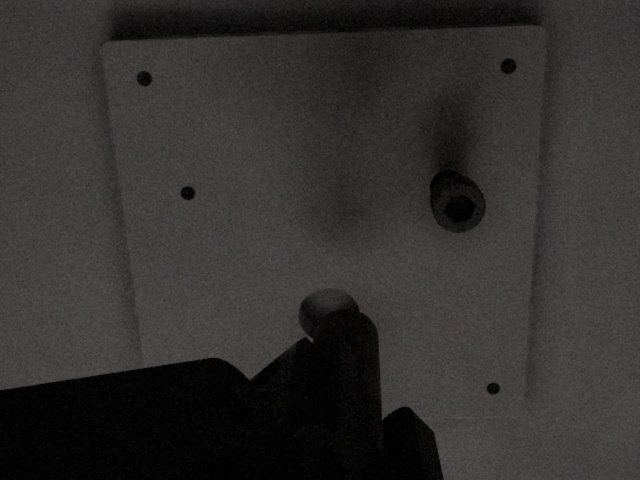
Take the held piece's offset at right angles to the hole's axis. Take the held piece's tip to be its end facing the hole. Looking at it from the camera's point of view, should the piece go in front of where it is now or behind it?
behind

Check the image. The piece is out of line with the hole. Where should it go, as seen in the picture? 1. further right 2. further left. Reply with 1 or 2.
2

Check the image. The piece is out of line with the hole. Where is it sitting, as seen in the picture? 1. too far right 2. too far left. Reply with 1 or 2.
1

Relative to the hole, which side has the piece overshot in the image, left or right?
Right
